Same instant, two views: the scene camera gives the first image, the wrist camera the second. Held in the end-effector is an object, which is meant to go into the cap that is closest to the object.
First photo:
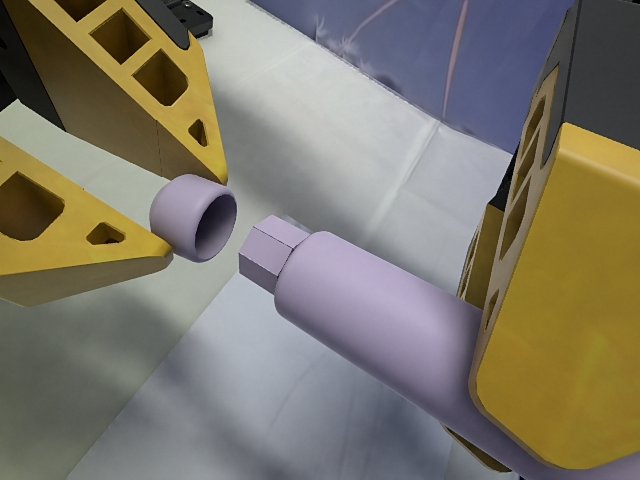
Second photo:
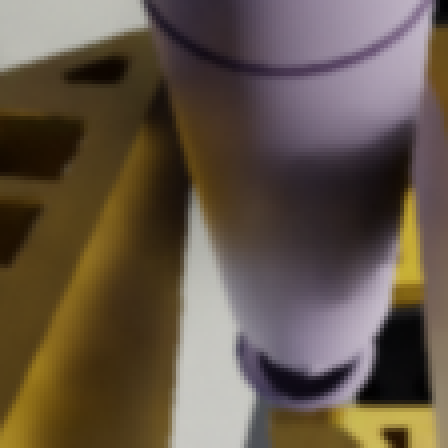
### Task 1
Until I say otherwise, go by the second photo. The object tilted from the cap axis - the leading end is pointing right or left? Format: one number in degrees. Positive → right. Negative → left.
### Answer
-8
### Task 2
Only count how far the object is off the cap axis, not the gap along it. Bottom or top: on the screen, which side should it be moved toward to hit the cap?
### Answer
bottom
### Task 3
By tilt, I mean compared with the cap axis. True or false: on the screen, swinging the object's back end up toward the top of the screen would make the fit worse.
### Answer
True
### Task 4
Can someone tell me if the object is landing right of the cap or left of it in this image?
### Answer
It's landing right of it.
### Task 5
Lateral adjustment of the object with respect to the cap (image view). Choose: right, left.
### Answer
Left
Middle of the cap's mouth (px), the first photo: [216, 226]
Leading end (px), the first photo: [262, 246]
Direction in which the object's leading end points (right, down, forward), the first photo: [-0.81, -0.43, 0.40]
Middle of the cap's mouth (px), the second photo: [299, 346]
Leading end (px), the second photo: [311, 324]
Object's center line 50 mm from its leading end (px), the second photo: [302, 185]
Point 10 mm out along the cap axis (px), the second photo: [288, 341]
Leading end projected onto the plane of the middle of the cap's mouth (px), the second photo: [326, 334]
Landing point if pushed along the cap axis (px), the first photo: [208, 224]
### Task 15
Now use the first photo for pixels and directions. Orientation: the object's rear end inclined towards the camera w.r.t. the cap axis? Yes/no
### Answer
Yes
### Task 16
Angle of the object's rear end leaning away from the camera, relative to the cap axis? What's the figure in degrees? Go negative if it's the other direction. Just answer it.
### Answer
-11
